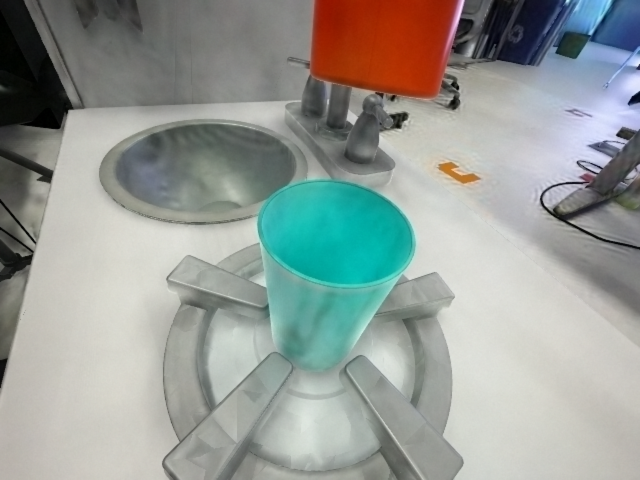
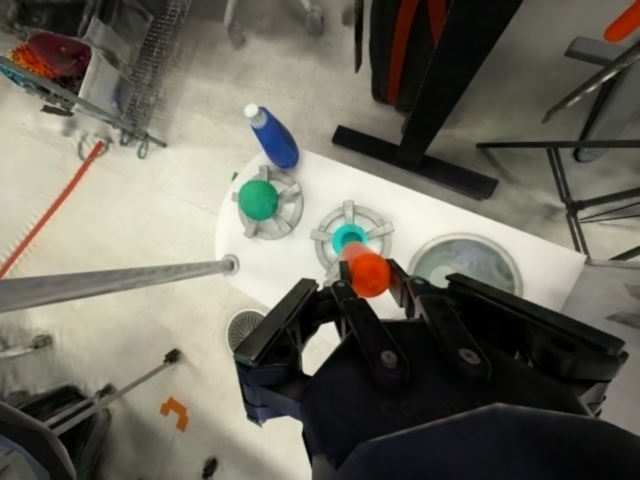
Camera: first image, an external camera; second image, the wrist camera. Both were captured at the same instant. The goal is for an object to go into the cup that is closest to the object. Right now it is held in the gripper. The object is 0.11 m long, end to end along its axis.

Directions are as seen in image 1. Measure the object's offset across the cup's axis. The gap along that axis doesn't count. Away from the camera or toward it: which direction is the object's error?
Away from the camera.
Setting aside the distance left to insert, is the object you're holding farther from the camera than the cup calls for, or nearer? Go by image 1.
Farther
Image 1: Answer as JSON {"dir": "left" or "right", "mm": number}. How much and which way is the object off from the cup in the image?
{"dir": "right", "mm": 0.8}
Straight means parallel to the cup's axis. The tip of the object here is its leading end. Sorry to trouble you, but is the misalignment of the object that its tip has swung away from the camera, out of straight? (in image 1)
No
